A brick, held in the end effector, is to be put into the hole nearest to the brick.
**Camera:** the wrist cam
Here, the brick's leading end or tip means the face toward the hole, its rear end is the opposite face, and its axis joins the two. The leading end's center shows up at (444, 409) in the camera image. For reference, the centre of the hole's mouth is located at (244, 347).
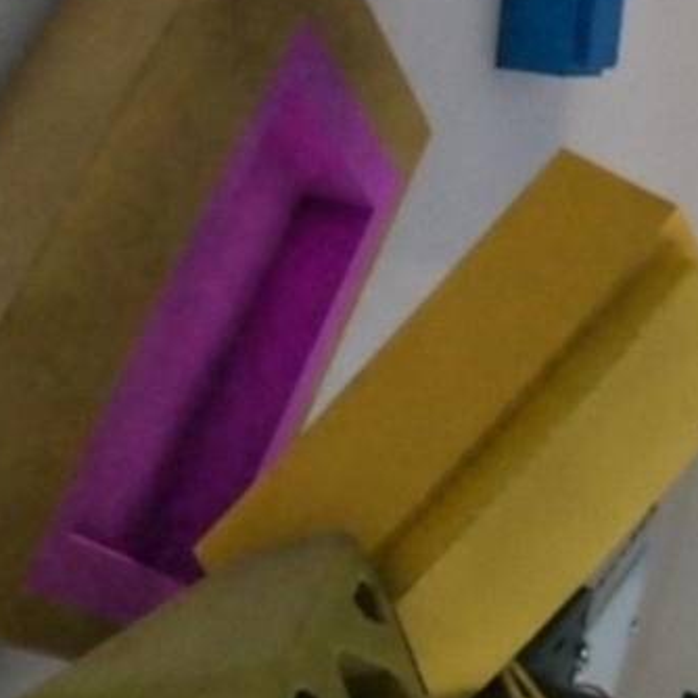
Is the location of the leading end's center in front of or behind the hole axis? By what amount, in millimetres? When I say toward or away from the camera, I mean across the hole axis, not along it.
0 mm
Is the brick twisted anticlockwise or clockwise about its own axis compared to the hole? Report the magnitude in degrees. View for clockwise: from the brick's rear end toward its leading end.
anticlockwise, 1 degree
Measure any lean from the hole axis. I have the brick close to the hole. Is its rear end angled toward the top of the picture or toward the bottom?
Bottom
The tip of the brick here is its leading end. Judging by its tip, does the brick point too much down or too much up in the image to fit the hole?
up
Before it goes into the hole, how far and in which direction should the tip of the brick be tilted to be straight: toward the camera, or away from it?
22° toward the camera
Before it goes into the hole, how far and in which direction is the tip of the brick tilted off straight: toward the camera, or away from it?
22° away from the camera
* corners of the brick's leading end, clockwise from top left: (561, 144), (651, 287), (341, 628), (190, 549)
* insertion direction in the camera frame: [-0.85, -0.20, 0.48]
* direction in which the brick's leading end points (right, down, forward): [-0.49, -0.41, 0.76]
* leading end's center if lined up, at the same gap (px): (444, 406)
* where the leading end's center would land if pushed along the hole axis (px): (244, 350)
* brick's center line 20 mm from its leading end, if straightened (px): (596, 452)
